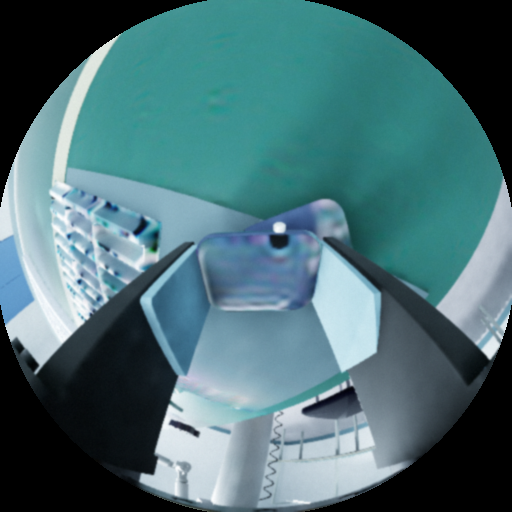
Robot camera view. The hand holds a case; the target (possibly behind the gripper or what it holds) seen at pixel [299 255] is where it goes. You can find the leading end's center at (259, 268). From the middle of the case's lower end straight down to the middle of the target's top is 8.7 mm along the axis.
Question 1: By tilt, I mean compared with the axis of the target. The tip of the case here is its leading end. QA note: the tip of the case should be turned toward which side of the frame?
Right

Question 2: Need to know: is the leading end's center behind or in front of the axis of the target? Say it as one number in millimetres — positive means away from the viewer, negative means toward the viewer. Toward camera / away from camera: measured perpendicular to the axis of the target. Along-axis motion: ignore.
3.2

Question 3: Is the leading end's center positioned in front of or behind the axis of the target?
behind

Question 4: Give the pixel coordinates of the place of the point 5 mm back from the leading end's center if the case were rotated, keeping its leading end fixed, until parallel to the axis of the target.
(257, 274)

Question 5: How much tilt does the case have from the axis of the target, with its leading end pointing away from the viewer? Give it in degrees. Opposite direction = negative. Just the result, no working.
-5

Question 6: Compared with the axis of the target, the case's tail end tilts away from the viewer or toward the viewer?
away

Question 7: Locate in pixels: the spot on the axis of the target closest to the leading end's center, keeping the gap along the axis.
(301, 264)

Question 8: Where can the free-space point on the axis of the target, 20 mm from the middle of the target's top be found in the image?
(303, 280)

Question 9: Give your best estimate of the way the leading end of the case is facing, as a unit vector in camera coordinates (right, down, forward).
[0.00, -0.49, 0.87]

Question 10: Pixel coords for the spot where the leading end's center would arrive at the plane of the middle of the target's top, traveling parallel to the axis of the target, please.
(262, 259)
